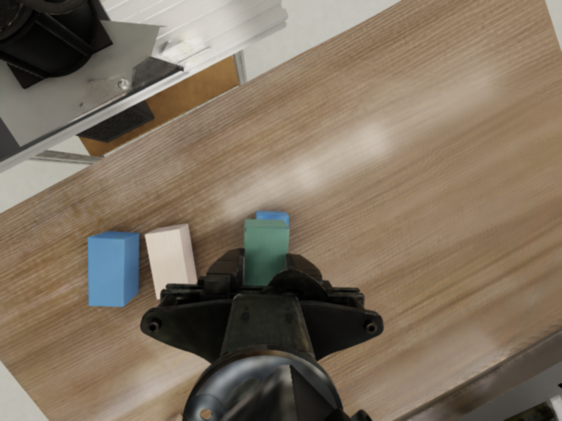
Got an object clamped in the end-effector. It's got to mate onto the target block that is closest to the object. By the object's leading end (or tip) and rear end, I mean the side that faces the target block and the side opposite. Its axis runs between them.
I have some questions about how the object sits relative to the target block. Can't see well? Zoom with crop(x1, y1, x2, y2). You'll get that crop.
crop(180, 180, 320, 320)
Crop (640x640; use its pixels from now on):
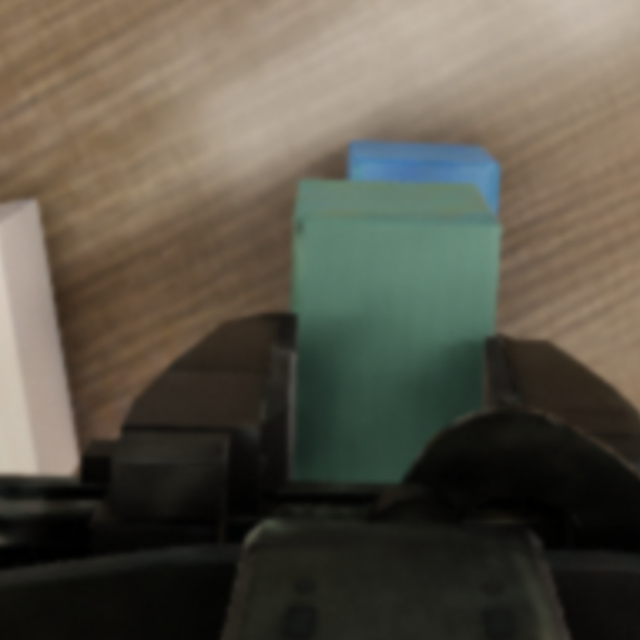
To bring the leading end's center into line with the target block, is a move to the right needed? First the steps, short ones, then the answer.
Leading end at [380, 354], target block at [417, 312]
Gap along the axis ≈ 28.0 mm
Pushed straight on, it lands at [378, 311]
Its miss has a component of 39.2 px to the left
Scale that way ≈ 5.13 px/mm
Offset = 39.2 / 5.13 = 7.6 mm
Answer: Yes
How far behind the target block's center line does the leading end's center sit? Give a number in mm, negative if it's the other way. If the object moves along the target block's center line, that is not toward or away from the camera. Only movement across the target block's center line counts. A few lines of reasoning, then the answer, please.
Leading end at [380, 354], target block at [417, 312]
Gap along the axis ≈ 28.0 mm
Pushed straight on, it lands at [378, 311]
Its miss has a component of 5.6 px toward the viewer
Scale that way ≈ 4.95 px/mm
Offset = 5.6 / 4.95 = 1.1 mm
Answer: -1.1
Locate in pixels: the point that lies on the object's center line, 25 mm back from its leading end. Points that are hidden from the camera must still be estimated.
[382, 410]
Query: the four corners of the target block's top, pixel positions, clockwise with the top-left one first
[351, 155], [501, 163], [481, 461], [335, 457]
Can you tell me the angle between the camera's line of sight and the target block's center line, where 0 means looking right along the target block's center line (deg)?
16°
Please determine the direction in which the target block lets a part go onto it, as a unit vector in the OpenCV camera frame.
[-0.08, -0.12, 0.99]
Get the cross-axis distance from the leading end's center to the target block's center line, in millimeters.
7.7 mm
